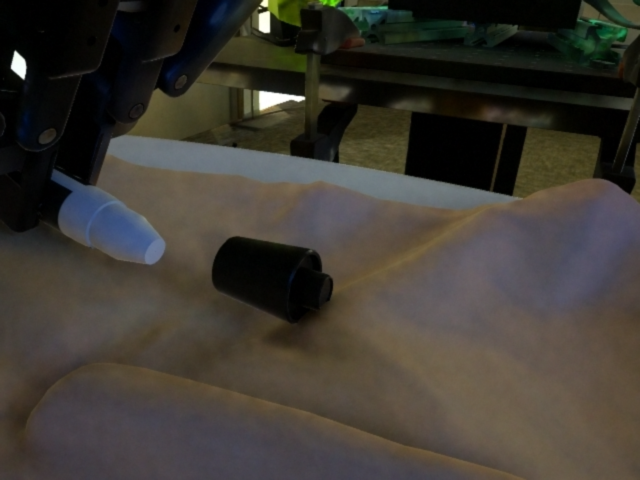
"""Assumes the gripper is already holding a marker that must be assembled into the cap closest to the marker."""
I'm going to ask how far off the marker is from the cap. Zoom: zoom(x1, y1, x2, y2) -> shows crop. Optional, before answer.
zoom(0, 80, 320, 400)
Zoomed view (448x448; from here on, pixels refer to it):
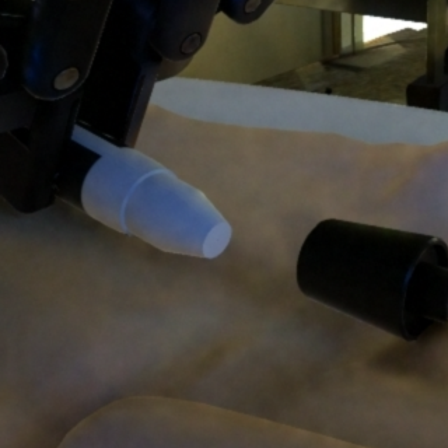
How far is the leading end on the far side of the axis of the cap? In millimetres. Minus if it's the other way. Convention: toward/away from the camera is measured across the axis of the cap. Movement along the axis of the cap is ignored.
-1.7
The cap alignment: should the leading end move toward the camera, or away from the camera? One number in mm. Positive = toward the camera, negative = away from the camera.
-1.7
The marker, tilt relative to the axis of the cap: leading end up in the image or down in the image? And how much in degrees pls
10° down
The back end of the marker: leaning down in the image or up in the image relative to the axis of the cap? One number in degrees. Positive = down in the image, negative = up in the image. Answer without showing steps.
-10
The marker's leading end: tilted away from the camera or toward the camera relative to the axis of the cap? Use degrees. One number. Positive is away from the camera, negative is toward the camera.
6
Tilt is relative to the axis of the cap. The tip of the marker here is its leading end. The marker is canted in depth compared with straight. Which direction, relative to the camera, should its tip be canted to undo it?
Toward the camera
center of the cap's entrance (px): (321, 258)
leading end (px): (217, 240)
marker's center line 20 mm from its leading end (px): (144, 200)
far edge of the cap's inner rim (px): (339, 264)
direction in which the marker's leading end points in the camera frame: [0.86, 0.41, -0.31]
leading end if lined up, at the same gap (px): (226, 230)
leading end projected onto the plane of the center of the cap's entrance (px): (312, 269)
